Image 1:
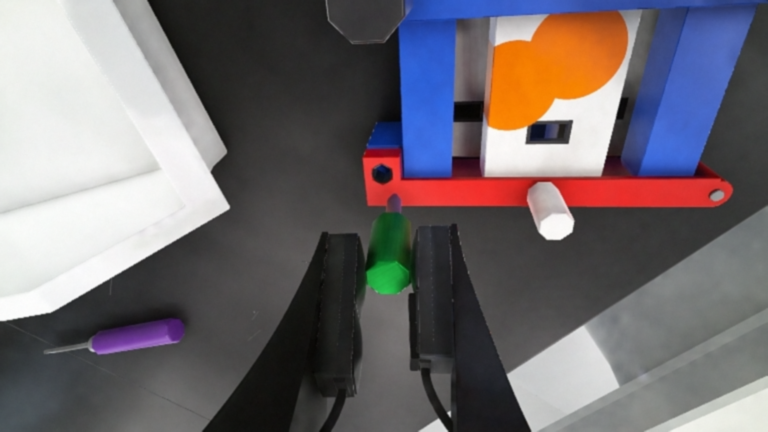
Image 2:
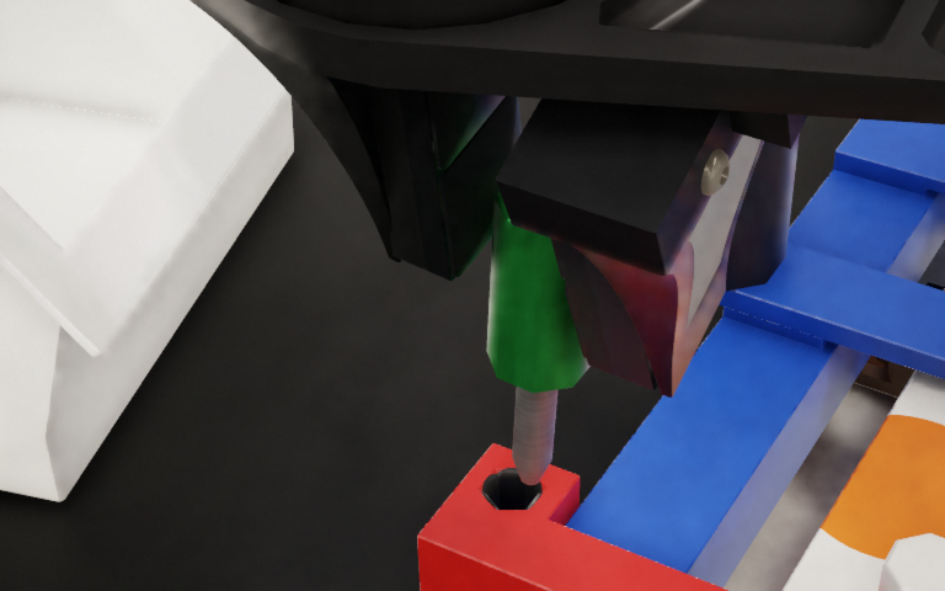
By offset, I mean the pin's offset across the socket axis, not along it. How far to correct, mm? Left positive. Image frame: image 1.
7.5 mm
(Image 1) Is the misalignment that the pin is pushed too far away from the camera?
Yes
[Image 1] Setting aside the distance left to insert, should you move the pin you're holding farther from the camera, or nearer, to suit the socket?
Nearer
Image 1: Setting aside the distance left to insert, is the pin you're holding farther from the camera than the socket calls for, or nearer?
Farther
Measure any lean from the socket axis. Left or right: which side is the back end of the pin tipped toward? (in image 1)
Right
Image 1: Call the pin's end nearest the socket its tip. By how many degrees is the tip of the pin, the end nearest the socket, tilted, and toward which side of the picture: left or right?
3° to the left
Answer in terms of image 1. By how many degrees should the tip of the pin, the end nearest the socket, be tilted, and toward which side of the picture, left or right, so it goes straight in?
3° to the right
